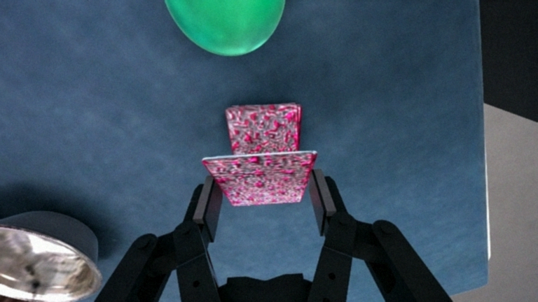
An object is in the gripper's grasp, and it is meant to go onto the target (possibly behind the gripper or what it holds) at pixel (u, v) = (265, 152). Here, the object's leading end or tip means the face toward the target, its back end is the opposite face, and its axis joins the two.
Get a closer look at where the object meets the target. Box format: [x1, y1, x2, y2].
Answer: [150, 30, 410, 290]
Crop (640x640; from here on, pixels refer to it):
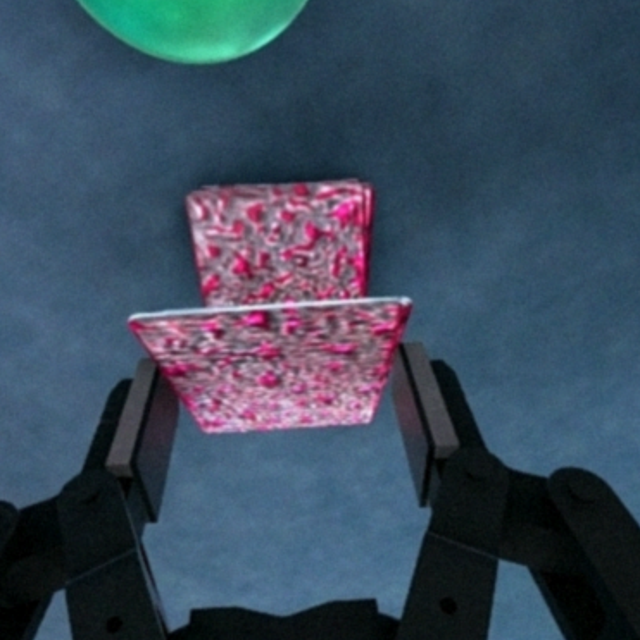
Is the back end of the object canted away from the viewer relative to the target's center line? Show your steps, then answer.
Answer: If it were straight, the object would be seen about 40° from end-on
It's seen about 68° from end-on
Its back end leans 68 - 40 = 28° away from the viewer, so its leading end points toward the viewer
=> Yes
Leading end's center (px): (288, 375)
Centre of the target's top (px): (284, 302)
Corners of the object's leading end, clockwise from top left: (146, 309), (414, 294), (373, 414), (210, 424)
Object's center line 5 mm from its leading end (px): (289, 391)
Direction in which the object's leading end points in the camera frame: [-0.05, -0.86, 0.50]
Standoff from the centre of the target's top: 42.6 mm
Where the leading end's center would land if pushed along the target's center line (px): (284, 300)
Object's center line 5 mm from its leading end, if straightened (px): (288, 386)
